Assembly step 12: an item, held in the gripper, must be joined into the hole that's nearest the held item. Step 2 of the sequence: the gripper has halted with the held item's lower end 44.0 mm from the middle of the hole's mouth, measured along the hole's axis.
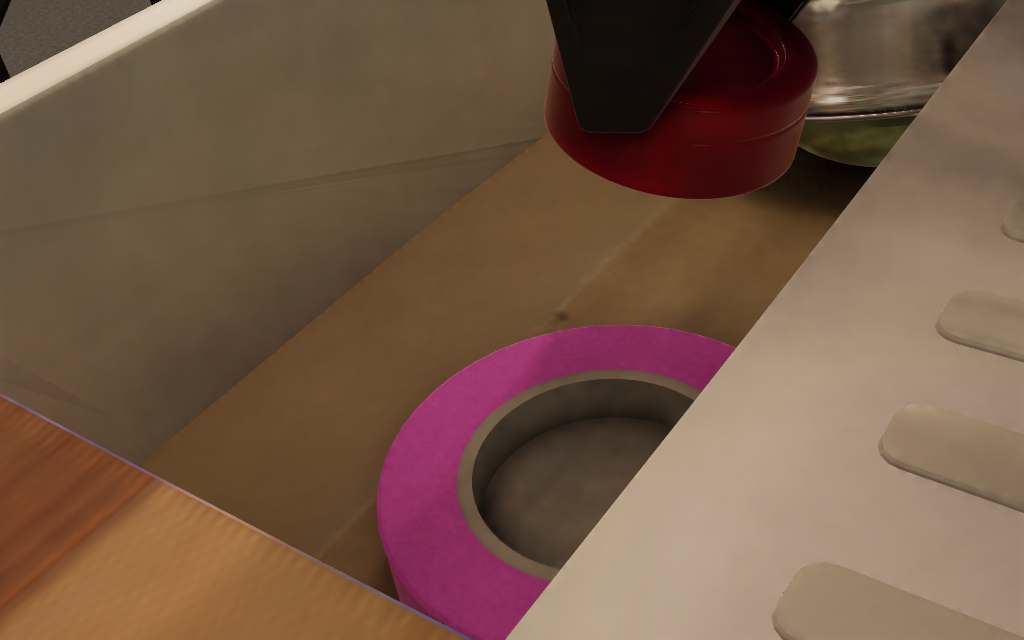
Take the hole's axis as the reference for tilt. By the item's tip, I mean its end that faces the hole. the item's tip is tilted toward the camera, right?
no
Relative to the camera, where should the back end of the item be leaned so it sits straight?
Away from the camera
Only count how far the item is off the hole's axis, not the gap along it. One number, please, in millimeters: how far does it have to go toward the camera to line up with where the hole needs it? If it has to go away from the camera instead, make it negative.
+39.5 mm
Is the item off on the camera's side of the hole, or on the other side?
the other side
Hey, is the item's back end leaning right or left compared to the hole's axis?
Right
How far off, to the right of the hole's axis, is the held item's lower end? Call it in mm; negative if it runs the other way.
15.9
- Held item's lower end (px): [669, 124]
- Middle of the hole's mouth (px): [602, 467]
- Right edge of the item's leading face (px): [794, 136]
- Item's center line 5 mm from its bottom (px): [674, 100]
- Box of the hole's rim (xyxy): [472, 379, 737, 573]
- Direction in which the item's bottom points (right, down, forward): [-0.09, 0.73, 0.67]
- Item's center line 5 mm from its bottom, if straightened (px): [668, 99]
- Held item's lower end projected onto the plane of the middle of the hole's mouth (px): [678, 319]
